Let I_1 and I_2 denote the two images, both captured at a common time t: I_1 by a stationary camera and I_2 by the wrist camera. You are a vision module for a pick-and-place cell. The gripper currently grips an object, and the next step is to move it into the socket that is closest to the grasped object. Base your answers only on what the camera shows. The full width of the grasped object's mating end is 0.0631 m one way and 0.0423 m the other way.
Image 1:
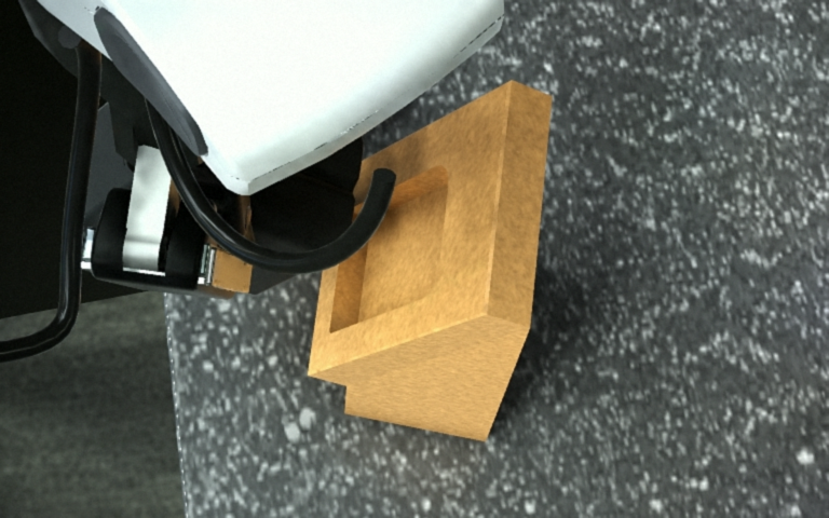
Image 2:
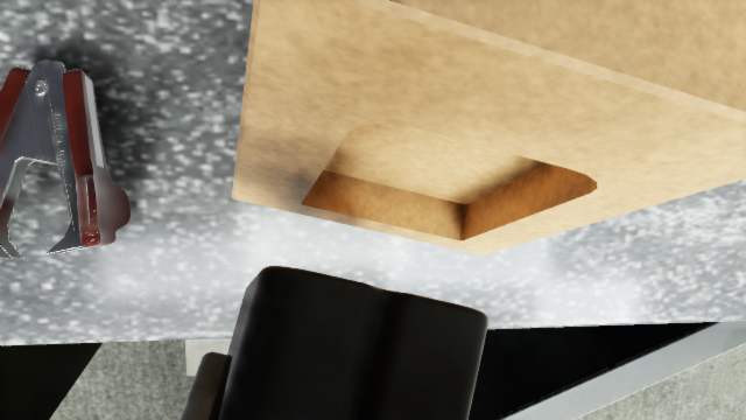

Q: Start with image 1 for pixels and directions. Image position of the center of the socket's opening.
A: [388, 249]
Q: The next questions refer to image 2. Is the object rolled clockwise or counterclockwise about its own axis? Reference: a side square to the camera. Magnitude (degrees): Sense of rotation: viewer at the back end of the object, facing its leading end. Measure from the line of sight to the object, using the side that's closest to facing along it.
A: 12 degrees clockwise
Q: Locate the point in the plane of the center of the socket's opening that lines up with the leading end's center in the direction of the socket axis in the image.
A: [367, 200]
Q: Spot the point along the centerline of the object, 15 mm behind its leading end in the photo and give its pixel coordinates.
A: [335, 365]
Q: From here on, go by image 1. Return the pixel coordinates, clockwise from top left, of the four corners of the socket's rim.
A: [345, 210], [451, 158], [435, 293], [328, 334]
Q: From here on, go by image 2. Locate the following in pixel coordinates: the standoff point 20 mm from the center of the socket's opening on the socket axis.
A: [410, 292]
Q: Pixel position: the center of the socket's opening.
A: [425, 195]
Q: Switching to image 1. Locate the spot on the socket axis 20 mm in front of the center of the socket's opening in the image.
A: [333, 231]
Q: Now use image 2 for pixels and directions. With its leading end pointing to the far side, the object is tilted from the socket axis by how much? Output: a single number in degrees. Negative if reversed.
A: -1
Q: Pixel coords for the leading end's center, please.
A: [350, 294]
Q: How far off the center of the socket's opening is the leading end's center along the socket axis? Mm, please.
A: 21 mm
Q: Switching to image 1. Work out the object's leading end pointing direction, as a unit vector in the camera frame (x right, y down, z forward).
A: [0.84, 0.29, 0.45]
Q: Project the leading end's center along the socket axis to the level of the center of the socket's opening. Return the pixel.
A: [368, 233]
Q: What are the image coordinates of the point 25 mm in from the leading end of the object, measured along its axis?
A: [241, 190]
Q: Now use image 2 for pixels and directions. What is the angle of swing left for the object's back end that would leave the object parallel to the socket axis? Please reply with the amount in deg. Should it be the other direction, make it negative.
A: -1
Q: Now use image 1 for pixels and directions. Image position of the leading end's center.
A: [311, 214]
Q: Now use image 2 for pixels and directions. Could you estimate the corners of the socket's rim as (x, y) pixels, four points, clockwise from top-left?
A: [360, 113], [619, 182], [461, 241], [300, 204]
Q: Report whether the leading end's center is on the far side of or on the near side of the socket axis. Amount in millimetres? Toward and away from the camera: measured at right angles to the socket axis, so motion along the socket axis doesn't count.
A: 11 mm to the far side
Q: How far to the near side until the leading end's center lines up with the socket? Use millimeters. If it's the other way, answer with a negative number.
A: 11
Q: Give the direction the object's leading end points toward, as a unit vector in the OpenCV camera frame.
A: [0.19, -0.95, 0.23]
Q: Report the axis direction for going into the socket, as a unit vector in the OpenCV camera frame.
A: [0.17, -0.95, 0.24]
